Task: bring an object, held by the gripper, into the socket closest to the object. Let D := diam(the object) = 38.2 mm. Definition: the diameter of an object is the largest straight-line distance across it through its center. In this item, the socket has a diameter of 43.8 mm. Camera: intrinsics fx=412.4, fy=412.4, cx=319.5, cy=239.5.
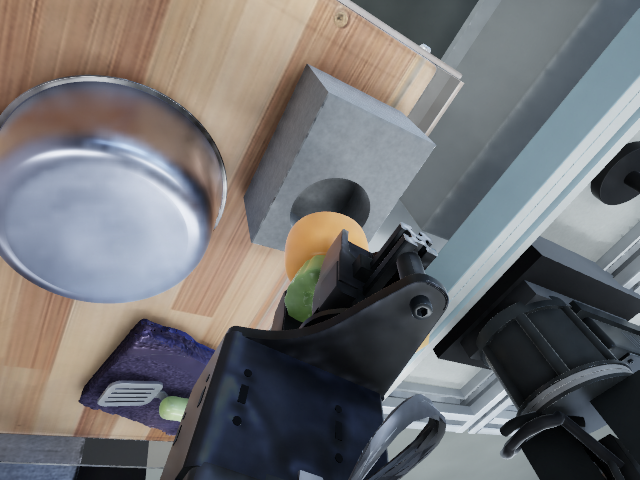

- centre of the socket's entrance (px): (330, 213)

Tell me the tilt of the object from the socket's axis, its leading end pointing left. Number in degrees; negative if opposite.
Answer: -11

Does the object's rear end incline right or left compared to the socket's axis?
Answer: left
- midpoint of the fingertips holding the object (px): (329, 278)

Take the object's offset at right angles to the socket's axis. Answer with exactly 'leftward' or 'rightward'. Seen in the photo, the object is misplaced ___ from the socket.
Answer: leftward

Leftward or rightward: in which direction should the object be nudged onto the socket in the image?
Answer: Rightward
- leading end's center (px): (326, 245)
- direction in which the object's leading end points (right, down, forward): [0.01, -0.52, 0.85]
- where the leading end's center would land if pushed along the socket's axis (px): (313, 212)
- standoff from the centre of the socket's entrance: 27.9 mm

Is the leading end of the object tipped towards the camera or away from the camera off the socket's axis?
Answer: away

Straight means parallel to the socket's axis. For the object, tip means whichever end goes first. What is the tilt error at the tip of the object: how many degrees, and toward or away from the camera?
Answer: 11° away from the camera

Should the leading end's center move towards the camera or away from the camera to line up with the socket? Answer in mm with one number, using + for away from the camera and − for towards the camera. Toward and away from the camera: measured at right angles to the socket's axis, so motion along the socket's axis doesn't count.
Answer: 5.2

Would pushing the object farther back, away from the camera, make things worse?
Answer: No
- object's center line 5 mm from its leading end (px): (326, 250)
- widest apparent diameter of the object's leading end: 80 px
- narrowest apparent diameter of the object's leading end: 67 px
